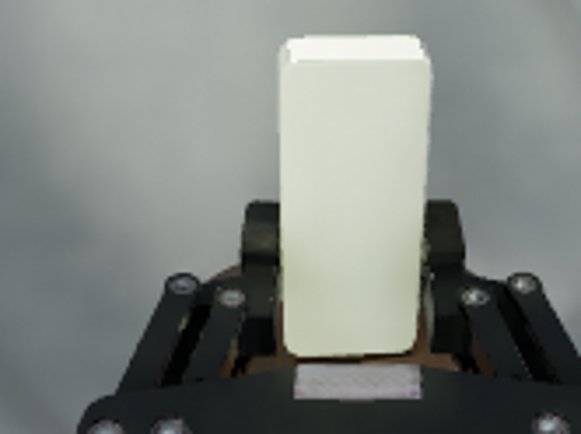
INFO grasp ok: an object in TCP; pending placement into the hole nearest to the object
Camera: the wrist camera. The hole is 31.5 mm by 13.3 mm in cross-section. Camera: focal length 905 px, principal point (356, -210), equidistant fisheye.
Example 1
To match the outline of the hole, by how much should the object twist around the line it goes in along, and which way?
Anticlockwise, 5°.
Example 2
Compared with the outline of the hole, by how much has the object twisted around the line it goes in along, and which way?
Clockwise, 5°.
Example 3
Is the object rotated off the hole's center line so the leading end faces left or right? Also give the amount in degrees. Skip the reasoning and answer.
1 degree left
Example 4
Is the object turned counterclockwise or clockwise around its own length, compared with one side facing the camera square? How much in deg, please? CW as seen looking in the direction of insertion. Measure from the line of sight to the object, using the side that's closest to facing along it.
5 degrees counterclockwise
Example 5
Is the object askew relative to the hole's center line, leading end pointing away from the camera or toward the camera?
Toward
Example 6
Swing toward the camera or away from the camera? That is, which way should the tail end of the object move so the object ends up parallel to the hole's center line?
Toward
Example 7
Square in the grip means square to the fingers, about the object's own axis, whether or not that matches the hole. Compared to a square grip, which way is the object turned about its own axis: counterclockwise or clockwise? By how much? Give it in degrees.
3 degrees counterclockwise
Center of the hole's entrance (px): (356, 342)
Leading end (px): (349, 341)
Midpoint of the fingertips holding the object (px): (351, 239)
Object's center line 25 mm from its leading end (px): (350, 261)
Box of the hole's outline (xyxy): [287, 313, 427, 370]
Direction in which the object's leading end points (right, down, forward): [-0.02, 0.99, 0.13]
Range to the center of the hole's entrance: 23.0 cm
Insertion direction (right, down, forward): [0.00, 0.96, 0.27]
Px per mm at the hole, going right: 4.2
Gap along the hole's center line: 3.7 mm
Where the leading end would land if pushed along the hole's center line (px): (349, 350)
